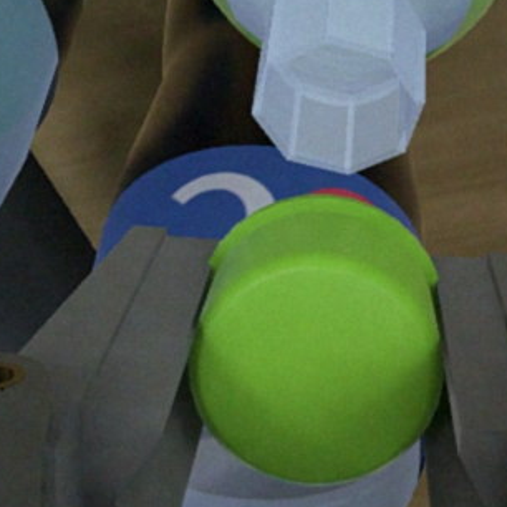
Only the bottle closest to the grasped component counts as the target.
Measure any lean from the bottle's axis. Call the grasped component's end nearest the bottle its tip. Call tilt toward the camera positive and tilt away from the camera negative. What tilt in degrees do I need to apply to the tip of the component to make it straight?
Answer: +28°
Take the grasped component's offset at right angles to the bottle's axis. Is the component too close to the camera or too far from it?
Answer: Too far
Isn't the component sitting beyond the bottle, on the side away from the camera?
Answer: Yes
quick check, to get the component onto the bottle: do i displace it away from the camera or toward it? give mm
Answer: toward the camera, 2 mm
